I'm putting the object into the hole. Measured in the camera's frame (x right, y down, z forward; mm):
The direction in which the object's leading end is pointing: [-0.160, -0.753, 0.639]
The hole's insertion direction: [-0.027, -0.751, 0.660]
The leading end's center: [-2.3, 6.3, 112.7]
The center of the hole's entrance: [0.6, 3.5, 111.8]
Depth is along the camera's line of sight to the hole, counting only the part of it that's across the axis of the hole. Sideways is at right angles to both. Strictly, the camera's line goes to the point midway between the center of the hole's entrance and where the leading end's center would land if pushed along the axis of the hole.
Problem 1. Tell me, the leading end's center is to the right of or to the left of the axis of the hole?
left
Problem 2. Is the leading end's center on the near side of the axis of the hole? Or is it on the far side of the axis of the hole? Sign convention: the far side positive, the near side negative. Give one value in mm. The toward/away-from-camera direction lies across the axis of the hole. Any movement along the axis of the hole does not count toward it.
2.5
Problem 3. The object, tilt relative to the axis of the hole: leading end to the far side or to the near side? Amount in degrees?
near side, 1°
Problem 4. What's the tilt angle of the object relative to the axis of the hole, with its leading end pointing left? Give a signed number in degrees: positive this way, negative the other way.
8
